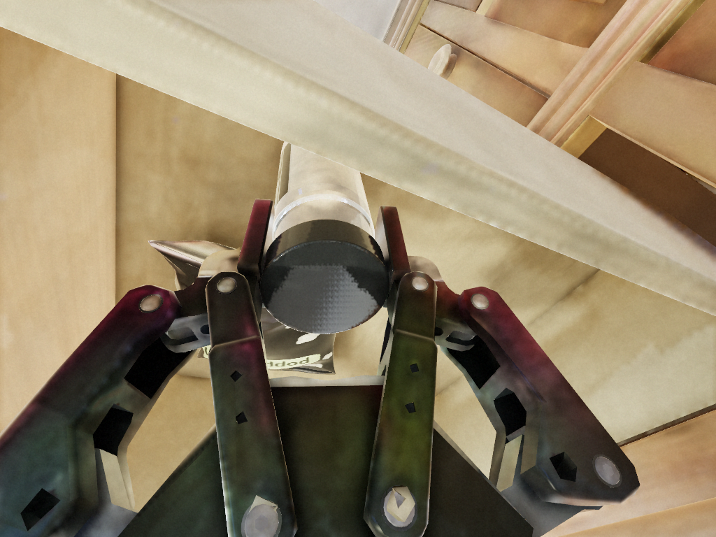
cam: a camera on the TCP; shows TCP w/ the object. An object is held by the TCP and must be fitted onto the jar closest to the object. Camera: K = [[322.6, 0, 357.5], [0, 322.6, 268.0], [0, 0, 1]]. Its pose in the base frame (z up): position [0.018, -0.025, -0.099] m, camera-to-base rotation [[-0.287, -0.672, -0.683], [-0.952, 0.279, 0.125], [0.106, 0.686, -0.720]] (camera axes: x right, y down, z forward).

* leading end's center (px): (325, 270)
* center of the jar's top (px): (325, 260)
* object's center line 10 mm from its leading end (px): (326, 288)
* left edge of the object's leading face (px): (264, 273)
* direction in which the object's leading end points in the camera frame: [-0.11, -0.64, 0.76]
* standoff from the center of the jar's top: 5.2 mm
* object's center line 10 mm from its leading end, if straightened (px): (326, 290)
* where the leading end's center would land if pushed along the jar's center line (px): (324, 261)
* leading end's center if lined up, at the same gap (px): (326, 270)
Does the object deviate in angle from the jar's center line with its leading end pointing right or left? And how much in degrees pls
0 degrees
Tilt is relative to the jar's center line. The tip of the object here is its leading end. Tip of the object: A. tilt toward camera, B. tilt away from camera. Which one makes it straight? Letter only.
A
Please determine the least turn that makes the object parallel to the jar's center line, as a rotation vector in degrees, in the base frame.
[-1, -3, 0]
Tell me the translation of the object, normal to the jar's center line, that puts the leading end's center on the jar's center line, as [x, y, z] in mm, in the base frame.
[0.0, -0.3, 0.0]
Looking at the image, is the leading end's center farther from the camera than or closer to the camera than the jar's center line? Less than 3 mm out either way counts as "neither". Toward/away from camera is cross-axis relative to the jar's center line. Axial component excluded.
neither
